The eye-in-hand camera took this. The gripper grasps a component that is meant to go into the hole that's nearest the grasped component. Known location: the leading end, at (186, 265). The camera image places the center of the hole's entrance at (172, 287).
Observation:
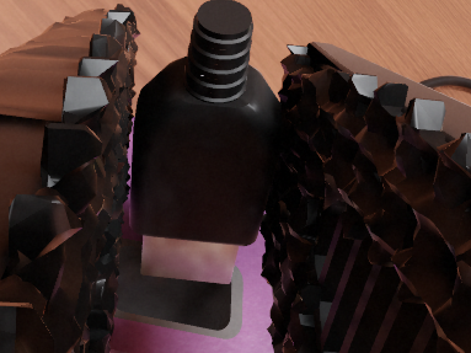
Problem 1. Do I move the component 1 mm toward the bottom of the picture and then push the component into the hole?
No. Tilt the component's rear end 13° to the right and 8° toward the bottom of the picture, pivoting on its leading end. Then make that move, and guide it straight in.
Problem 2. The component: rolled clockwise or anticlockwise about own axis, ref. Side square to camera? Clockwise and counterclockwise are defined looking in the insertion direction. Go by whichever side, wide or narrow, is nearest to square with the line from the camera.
Anticlockwise
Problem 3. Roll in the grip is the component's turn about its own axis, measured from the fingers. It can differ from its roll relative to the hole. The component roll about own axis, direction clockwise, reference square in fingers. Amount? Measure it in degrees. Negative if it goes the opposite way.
+2
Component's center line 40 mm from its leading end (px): (220, 43)
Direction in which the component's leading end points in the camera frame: [-0.03, 0.67, 0.75]
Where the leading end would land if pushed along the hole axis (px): (175, 277)
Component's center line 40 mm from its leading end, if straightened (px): (324, 98)
